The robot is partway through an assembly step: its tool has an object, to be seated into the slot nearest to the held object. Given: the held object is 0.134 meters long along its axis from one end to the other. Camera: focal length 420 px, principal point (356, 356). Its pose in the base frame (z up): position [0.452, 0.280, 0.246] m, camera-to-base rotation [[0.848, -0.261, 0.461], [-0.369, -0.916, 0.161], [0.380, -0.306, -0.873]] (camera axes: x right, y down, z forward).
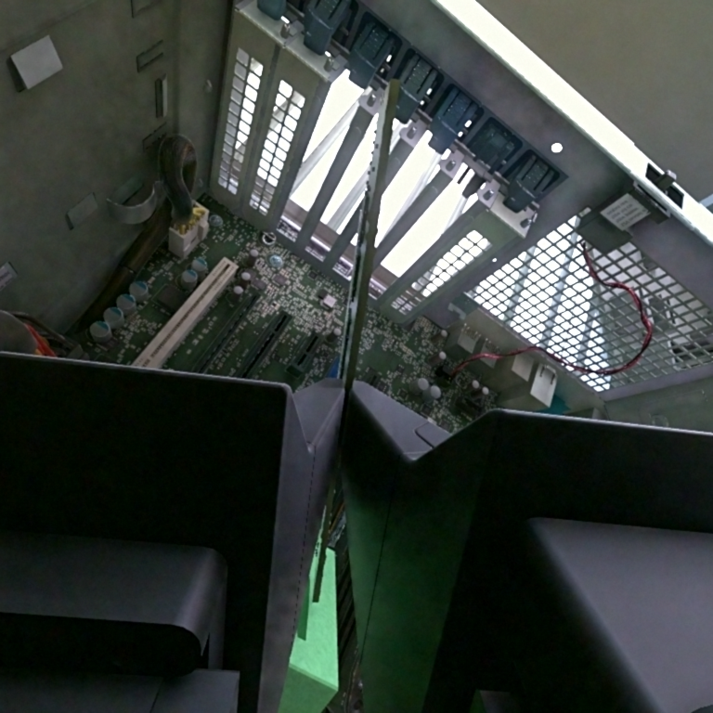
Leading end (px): (319, 557)
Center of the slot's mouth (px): (303, 594)
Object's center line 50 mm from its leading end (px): (337, 437)
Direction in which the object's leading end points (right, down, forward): [-0.14, 0.89, 0.44]
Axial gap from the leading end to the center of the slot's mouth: 7.1 mm
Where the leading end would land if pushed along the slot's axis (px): (307, 573)
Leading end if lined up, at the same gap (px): (316, 577)

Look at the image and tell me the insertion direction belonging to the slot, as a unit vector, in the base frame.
[-0.64, -0.52, -0.57]

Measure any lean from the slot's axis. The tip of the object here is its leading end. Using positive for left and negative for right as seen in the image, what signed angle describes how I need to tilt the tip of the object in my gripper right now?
18°

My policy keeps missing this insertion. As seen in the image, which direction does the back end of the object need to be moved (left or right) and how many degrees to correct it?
Right, 18 degrees

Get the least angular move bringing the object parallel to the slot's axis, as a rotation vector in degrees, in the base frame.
[2, 22, -22]

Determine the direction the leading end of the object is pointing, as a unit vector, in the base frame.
[-0.15, -0.69, -0.71]

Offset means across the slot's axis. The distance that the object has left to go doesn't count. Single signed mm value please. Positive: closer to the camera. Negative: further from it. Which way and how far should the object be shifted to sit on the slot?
9.4

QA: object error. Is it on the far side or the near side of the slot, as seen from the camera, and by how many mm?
Far side, 9.4 mm

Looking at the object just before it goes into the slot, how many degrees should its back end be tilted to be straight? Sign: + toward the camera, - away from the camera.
-26°

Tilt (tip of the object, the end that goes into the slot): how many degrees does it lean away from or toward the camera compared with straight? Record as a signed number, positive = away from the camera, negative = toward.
26°
